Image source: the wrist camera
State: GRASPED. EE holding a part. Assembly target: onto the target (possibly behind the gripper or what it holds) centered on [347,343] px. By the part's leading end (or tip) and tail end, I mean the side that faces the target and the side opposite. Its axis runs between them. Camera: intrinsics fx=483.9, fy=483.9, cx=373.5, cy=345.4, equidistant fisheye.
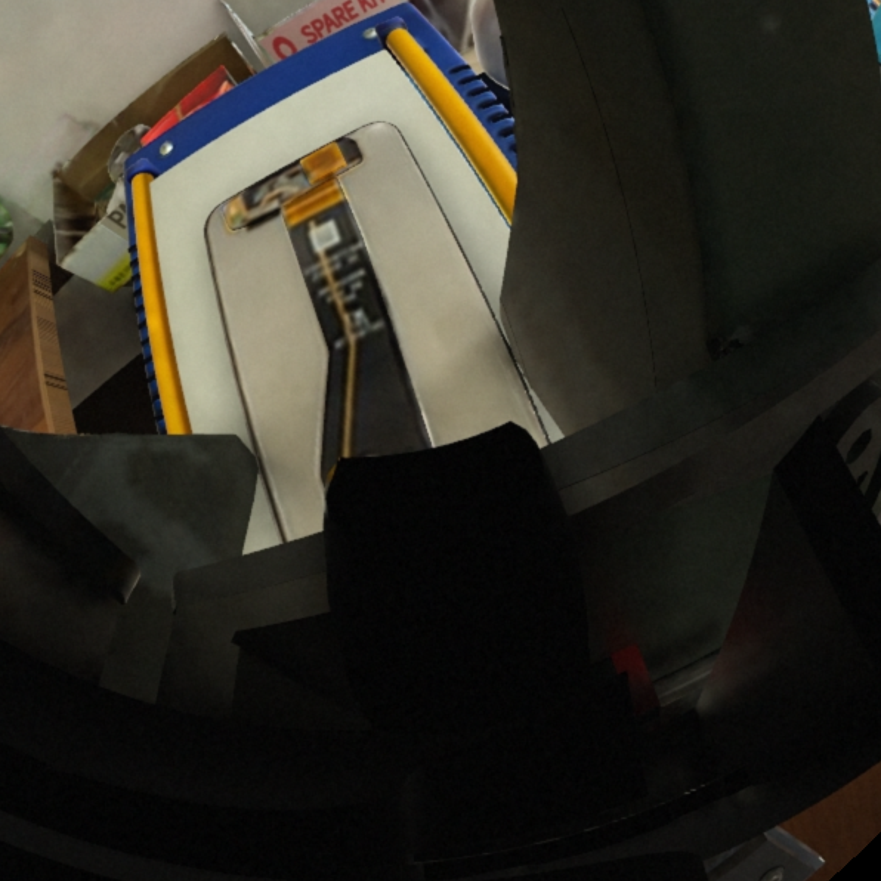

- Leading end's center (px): (368, 388)
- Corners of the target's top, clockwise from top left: (145, 179), (393, 41), (701, 617), (294, 746)
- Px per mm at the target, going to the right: 3.4
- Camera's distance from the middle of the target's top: 13.3 cm
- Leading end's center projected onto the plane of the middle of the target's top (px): (372, 390)
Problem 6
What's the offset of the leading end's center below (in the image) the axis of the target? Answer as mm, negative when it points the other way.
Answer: 13.4
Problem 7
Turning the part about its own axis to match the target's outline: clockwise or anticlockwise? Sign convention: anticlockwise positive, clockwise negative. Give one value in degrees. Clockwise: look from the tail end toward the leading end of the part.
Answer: 1
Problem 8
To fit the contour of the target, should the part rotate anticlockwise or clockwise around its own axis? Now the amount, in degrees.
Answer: 1° anticlockwise
